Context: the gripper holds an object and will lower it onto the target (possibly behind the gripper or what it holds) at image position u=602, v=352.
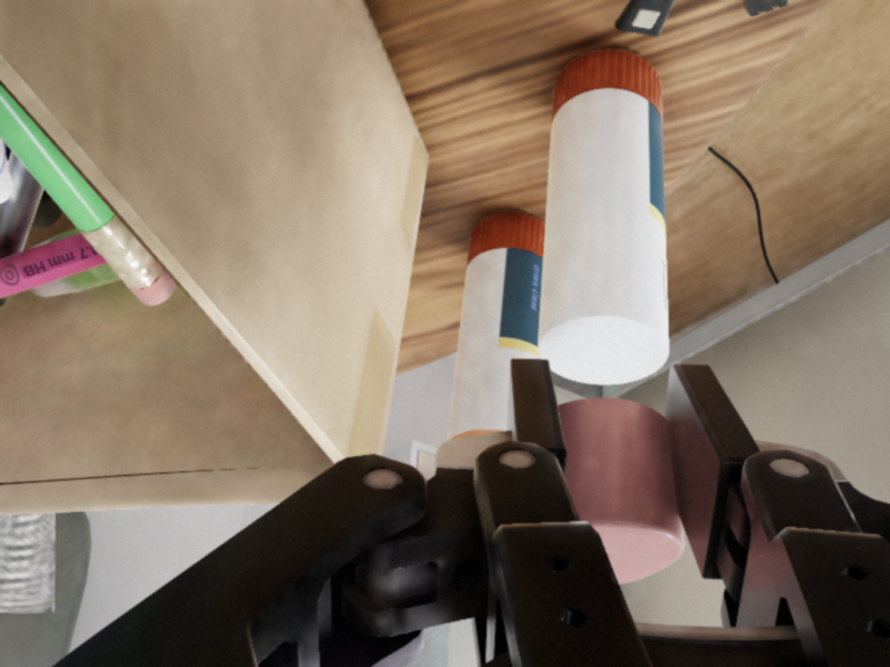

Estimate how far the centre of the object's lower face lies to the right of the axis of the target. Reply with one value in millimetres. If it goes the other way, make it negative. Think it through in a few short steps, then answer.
Leading end at [599, 436], target at [602, 352]
Gap along the axis ≈ 20.9 mm
Pushed straight on, it lands at [601, 345]
Its miss has a component of 1.3 px to the left
Scale that way ≈ 4.93 px/mm
Offset = 1.3 / 4.93 = 0.3 mm
Answer: -0.3
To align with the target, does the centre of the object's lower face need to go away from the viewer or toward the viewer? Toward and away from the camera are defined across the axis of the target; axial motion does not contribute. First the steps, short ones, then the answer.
Leading end at [599, 436], target at [602, 352]
Gap along the axis ≈ 20.9 mm
Pushed straight on, it lands at [601, 345]
Its miss has a component of 7.2 px toward the viewer
Scale that way ≈ 2.6 px/mm
Offset = 7.2 / 2.6 = 2.8 mm
Answer: away
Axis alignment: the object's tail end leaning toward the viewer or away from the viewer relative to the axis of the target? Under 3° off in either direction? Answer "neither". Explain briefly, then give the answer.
If it were straight, the object would be seen about 63° from end-on
It's seen about 59° from end-on
Its tail end leans 63 - 59 = 4° toward the viewer, so its leading end points away from the viewer
Answer: toward
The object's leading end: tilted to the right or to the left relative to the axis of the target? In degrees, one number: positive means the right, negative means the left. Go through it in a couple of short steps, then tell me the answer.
Leading end at [599, 436]
20 mm back along its center line: [603, 532]
If it were straight, that would be at [597, 535]
The difference has a component of 5.2 px to the right
At about 5.64 px/mm, that's 5.2 / 5.64 = 0.9 mm
Its tail end leans asin(0.9 / 20) = 3° that way, so its leading end points to the left
Answer: -3
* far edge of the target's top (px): [601, 385]
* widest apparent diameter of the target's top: 131 px
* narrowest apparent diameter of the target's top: 69 px
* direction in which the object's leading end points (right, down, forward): [0.07, -0.79, 0.61]
